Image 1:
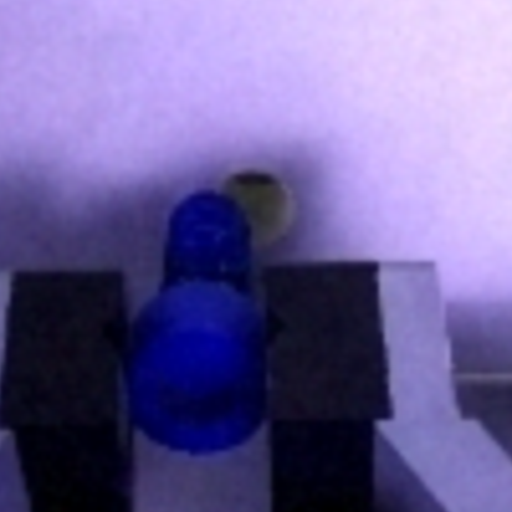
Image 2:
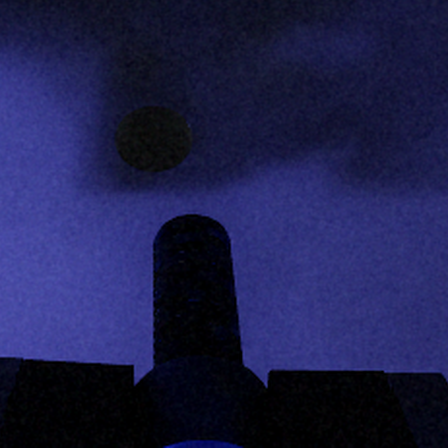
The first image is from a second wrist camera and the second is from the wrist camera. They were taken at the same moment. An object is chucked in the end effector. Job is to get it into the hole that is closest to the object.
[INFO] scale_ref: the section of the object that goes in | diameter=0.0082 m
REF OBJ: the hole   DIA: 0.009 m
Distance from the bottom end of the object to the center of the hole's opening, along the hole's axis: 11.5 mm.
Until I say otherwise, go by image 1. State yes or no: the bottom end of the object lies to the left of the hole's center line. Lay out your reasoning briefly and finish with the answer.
Leading end at (209, 226), hole at (252, 209)
Gap along the axis ≈ 11.5 mm
Pushed straight in, it lands at (214, 174)
Its miss has a component of 40.0 px left
Scale that way ≈ 9.21 px/mm
Offset = 40.0 / 9.21 = 4.3 mm
Answer: yes
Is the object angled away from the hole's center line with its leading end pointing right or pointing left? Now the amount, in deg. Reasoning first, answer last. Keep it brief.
Leading end at (209, 226)
20 mm back along its center line: (203, 337)
If it were straight, that would be at (198, 337)
The difference has a component of 4.8 px right
At about 11.13 px/mm, that's 4.8 / 11.13 = 0.4 mm
Its rear end leans asin(0.4 / 20) = 1° that way, so its leading end points left
Answer: left, 1 degree
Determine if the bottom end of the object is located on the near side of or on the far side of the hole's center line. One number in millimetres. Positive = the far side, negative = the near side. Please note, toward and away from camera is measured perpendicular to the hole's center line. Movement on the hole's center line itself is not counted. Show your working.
Image 1: leading end at (209, 226), hole at (252, 209)
Image 2: leading end at (191, 241), hole at (153, 140)
Let g be the gap along the axis, d the offset away from image 1's camera, and s the offset to the right in image 1
s ≈ -4.3 mm
In image 1 it looks 2.0 mm out along the axis: 0.49 g + 0.87 d + 0.02 s = 2.0
In image 2 it looks 10.4 mm out along the axis: 0.6 g - 0.8 d - 0.1 s = 10.4
Solving: g = 11.3 mm, d = -4.0 mm
Answer: -4.0
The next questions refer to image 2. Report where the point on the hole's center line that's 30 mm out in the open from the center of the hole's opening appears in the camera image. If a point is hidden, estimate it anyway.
(158, 355)
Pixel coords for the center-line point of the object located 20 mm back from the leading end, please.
(198, 409)
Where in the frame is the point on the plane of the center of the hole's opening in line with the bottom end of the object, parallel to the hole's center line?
(186, 171)
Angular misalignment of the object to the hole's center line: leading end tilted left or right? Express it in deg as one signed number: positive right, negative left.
+1
